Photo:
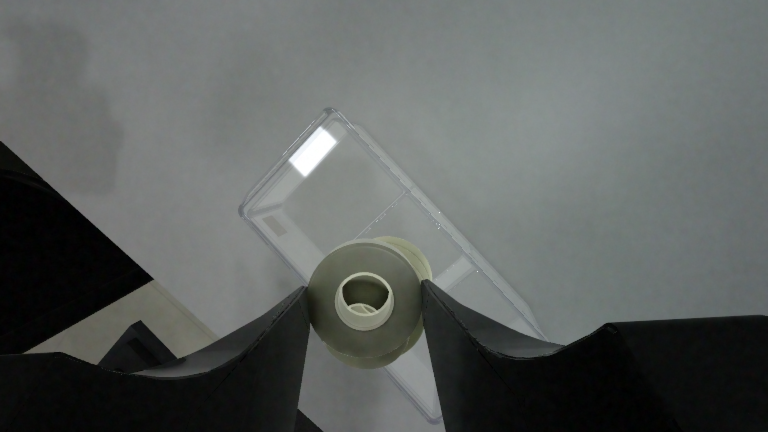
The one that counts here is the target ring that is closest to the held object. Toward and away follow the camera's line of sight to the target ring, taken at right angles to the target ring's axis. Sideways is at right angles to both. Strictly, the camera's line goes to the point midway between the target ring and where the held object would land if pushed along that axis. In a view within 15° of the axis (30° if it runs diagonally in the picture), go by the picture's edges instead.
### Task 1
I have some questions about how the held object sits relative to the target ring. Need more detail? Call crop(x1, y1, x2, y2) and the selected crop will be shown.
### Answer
crop(180, 100, 510, 430)
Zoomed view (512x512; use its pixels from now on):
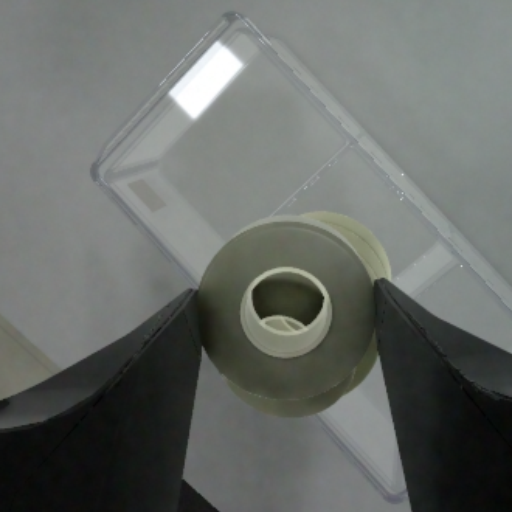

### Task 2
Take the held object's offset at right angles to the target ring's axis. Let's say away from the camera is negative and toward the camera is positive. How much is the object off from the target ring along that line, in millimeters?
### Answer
+21.5 mm

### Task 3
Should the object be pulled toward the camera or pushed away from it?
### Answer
pushed

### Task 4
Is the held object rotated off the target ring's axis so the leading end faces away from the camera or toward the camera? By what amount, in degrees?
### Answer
12.6 degrees away

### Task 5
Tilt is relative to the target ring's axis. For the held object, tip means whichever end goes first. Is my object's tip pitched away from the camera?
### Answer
Yes.
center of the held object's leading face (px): (288, 295)
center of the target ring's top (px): (281, 351)
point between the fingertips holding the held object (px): (284, 278)
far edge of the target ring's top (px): (248, 408)
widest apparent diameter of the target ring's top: 151 px
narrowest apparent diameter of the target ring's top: 134 px
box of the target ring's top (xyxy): [210, 280, 356, 420]
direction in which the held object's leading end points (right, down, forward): [-0.02, -0.04, 1.00]
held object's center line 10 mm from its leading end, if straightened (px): (279, 308)
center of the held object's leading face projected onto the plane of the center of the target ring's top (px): (294, 285)
